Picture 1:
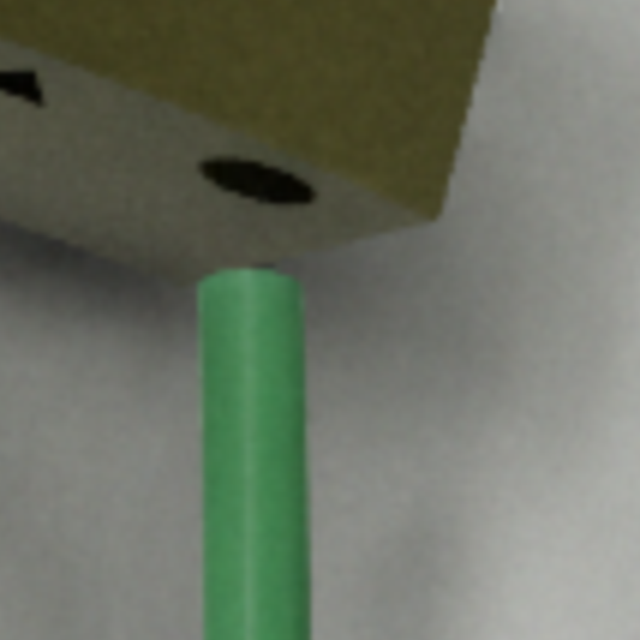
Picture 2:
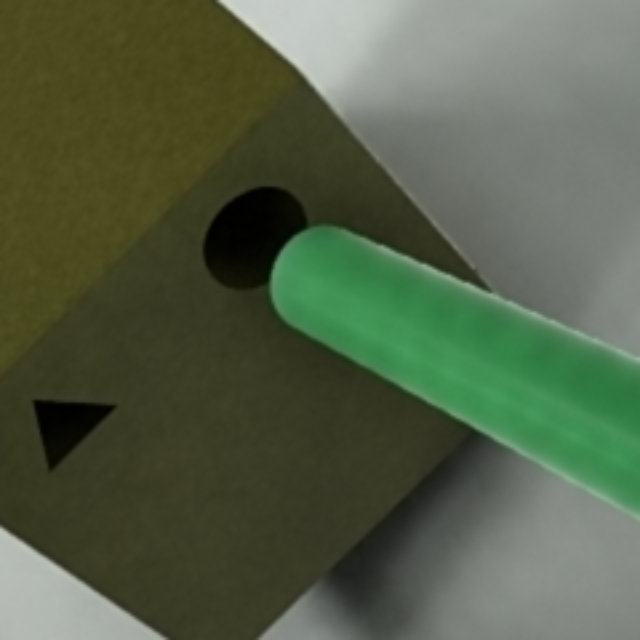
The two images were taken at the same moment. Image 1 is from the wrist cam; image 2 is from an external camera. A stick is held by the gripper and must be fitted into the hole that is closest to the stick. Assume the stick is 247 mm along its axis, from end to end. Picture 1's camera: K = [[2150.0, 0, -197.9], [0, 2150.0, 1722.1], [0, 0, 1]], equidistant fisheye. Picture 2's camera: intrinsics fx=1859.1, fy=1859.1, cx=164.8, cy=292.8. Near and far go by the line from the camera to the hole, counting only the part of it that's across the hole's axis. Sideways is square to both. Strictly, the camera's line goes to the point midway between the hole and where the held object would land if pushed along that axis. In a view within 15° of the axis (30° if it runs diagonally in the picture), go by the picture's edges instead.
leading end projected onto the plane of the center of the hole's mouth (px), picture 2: [260, 218]
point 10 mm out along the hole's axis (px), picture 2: [319, 304]
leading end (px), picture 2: [319, 278]
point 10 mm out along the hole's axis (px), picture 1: [226, 293]
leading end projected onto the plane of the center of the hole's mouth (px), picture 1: [279, 185]
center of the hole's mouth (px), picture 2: [255, 238]

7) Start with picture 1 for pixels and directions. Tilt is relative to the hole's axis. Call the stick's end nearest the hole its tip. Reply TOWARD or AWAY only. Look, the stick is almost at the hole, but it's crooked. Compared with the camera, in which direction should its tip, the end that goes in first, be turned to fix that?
TOWARD

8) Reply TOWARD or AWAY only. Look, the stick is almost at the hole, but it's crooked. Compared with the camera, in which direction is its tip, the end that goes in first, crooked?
AWAY

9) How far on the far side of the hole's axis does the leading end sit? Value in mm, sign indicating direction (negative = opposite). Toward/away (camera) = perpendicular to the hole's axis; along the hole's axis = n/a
-1

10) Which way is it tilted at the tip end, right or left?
left

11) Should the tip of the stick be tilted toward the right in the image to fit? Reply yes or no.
yes
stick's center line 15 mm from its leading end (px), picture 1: [253, 467]
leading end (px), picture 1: [250, 289]
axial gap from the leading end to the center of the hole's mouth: 9 mm
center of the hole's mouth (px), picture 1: [257, 181]

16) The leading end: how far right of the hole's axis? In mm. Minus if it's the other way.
2

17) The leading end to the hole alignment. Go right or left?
left
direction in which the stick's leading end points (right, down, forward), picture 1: [0.02, -0.96, -0.26]

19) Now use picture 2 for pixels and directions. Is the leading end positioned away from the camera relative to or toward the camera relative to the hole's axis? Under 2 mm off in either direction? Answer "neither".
neither
